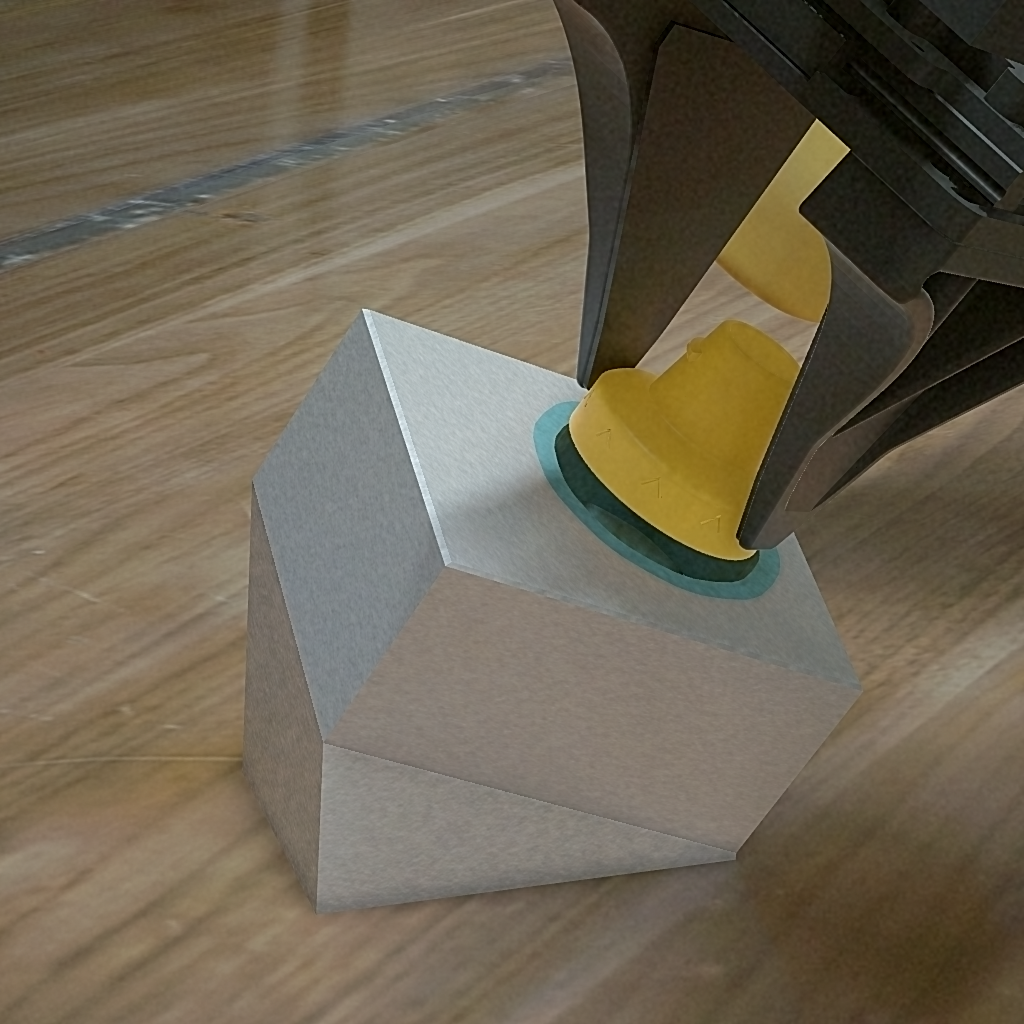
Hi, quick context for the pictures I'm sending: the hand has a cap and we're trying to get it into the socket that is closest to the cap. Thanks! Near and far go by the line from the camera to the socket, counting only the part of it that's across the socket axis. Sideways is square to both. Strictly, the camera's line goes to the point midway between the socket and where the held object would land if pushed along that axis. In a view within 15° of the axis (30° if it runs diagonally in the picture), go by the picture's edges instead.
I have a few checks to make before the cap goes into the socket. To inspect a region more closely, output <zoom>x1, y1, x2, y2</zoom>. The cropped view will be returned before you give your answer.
<zoom>460, 240, 890, 670</zoom>
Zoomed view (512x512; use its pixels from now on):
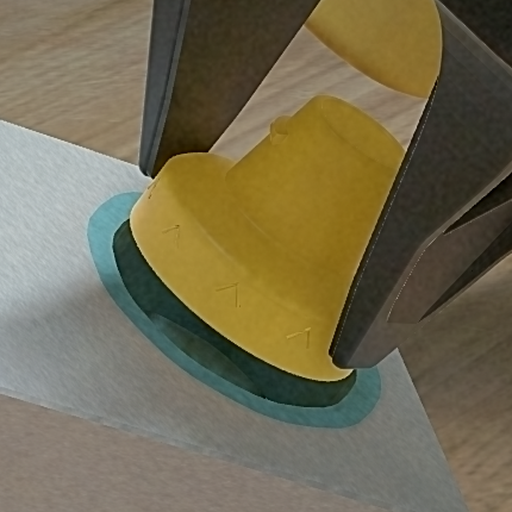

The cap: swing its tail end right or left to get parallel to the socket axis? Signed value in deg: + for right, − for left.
-2

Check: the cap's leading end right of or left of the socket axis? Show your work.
Leading end at [242, 289], socket at [235, 308]
Gap along the axis ≈ 3.2 mm
Pushed straight in, it lands at [230, 305]
Its miss has a component of 5.5 px left
Scale that way ≈ 6.76 px/mm
Offset = 5.5 / 6.76 = 0.8 mm
Answer: Left

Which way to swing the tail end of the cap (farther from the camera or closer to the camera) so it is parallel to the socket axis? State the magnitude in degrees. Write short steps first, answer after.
If it were straight, the cap would be seen about 63° from end-on
It's seen about 70° from end-on
Its tail end leans 70 - 63 = 7° farther from the camera, so its leading end points closer to the camera
Answer: Closer, 7 degrees

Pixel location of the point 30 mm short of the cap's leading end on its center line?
[360, 135]

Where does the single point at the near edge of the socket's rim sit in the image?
[196, 362]

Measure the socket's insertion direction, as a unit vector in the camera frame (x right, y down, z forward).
[-0.50, 0.72, 0.48]
